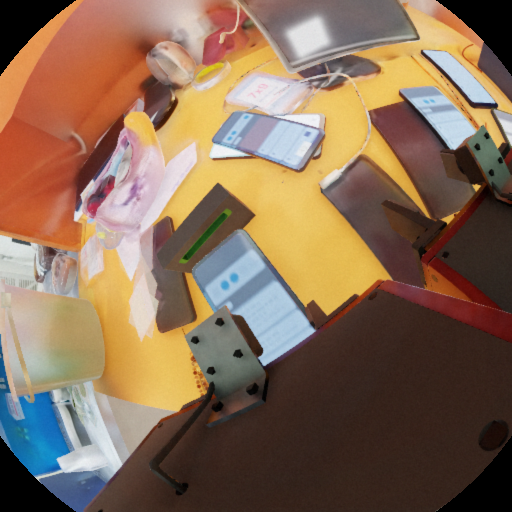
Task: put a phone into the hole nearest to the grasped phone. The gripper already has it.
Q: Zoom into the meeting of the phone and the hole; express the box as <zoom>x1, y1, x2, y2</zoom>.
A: <zoom>40, 150, 300, 410</zoom>
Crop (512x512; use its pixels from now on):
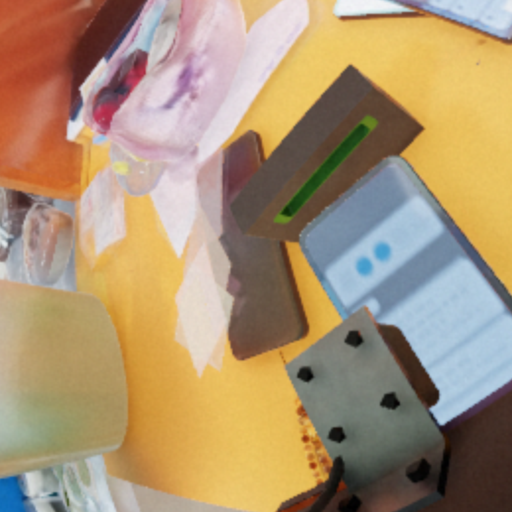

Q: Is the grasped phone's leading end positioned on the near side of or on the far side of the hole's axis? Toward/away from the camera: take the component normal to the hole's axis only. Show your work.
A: Leading end at (346, 195), hole at (323, 172)
Gap along the axis ≈ 30.3 mm
Pushed straight in, it lands at (317, 155)
Its miss has a component of 17.8 px to the near side
Scale that way ≈ 1.09 px/mm
Offset = 17.8 / 1.09 = 16.3 mm
Answer: Near side

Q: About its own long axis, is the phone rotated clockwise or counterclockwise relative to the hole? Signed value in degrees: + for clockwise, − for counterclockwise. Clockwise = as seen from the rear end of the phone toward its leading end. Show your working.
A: Across its leading end, its midline runs from (302, 233) to (392, 155)
Matched to the hole, that would run from (306, 234) to (390, 153)
So it's rolled about 6° clockwise
Answer: 6

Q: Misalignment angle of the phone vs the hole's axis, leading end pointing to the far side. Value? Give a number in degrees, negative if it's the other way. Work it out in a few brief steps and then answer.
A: If it were straight, the phone would be seen about 59° from end-on
It's seen about 62° from end-on
Its rear end leans 62 - 59 = 3° to the far side, so its leading end points to the near side
Answer: -3

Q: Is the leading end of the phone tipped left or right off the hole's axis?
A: Right

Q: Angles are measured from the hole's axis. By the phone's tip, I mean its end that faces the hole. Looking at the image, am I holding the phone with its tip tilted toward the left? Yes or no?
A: No

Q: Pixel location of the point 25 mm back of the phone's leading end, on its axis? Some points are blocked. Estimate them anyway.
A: (372, 234)

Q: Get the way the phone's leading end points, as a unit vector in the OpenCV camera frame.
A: [-0.56, -0.75, 0.35]

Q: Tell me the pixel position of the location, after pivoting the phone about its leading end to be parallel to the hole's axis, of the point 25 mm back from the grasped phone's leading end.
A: (373, 232)
